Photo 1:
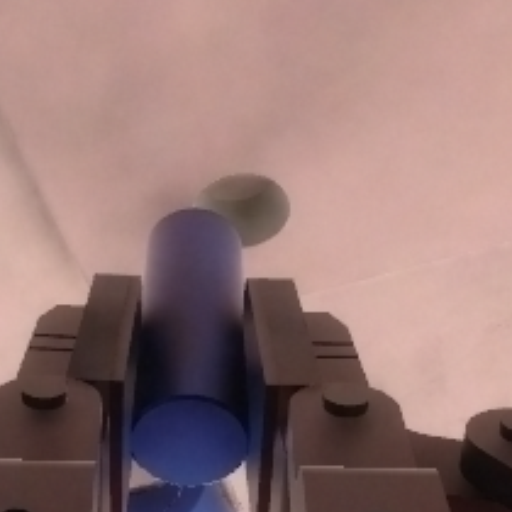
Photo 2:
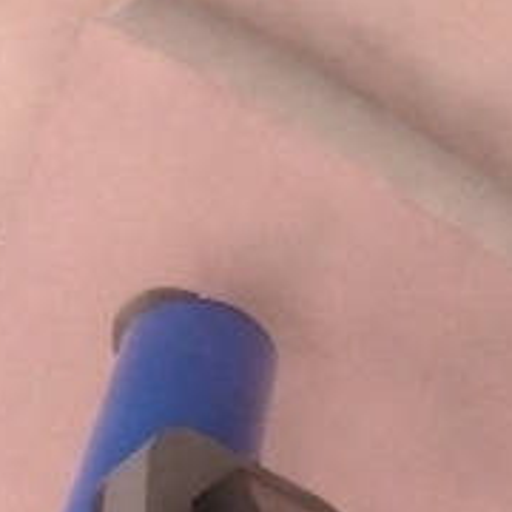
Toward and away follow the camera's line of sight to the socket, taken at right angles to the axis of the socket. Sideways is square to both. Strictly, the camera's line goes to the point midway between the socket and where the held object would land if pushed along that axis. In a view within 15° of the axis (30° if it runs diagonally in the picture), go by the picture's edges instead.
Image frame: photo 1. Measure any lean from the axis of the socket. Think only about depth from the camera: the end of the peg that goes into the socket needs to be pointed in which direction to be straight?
Toward the camera

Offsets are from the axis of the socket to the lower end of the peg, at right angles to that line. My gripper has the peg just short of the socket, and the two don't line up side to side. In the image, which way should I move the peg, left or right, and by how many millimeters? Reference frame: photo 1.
Right, 8.7 mm

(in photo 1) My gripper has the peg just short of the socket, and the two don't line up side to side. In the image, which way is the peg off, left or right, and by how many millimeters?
Left, 8.7 mm

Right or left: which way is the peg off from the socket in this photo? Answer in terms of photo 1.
It's off to the left.

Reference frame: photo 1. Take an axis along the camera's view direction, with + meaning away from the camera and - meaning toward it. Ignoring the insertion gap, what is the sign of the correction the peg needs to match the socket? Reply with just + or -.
+

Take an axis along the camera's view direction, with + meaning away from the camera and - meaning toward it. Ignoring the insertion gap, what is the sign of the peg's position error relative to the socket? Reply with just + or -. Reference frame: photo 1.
-

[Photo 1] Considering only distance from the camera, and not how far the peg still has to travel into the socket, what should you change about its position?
Move it farther from the camera

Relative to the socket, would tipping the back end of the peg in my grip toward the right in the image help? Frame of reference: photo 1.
Yes
